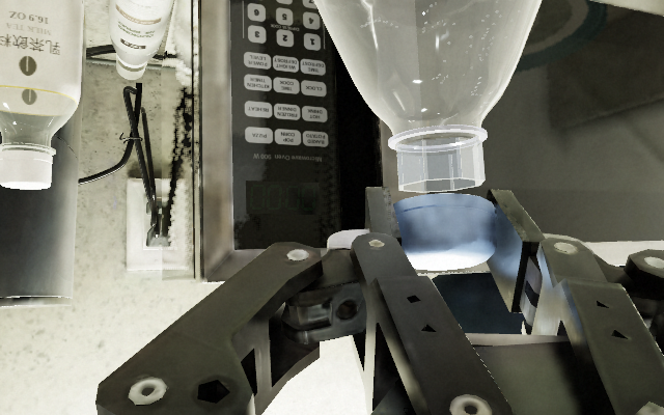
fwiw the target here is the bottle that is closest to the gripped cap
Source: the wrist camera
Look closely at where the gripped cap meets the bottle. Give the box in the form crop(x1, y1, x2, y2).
crop(350, 110, 510, 270)
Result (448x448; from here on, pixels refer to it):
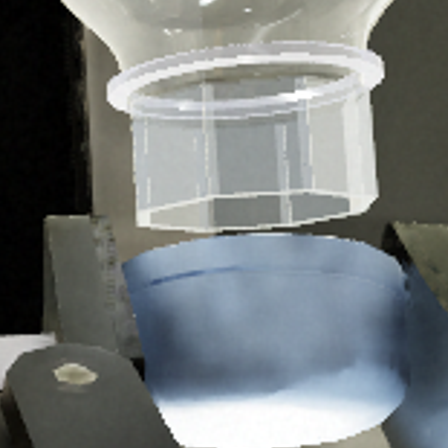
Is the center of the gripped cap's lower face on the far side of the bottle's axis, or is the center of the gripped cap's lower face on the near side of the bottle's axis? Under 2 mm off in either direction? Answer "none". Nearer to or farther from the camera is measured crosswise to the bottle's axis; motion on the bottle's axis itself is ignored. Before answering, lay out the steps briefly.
Leading end at (248, 281), bottle at (253, 213)
Gap along the axis ≈ 7.5 mm
Pushed straight on, it lands at (244, 213)
Its miss has a component of 0.2 px to the far side
Scale that way ≈ 1.34 px/mm
Offset = 0.2 / 1.34 = 0.1 mm
=> none
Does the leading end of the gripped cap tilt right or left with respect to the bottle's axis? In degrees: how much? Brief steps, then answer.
Leading end at (248, 281)
10 mm back along its center line: (253, 369)
If it were straight, that would be at (254, 372)
The difference has a component of 0.9 px left
At about 9.38 px/mm, that's 0.9 / 9.38 = 0.1 mm
Its tail end leans asin(0.1 / 10) = 1° that way, so its leading end points right
=> 1° right
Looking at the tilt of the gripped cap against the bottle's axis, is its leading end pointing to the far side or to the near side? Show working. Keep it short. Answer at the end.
If it were straight, the gripped cap would be seen about 84° from end-on
It's seen about 72° from end-on
Its tail end leans 84 - 72 = 12° to the near side, so its leading end points to the far side
=> Far side
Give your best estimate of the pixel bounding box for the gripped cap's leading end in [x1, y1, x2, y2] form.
[101, 229, 401, 324]
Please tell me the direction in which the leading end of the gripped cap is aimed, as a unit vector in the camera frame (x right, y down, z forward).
[0.02, -0.95, 0.32]
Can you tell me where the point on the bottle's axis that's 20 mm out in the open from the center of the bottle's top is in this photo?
(264, 395)
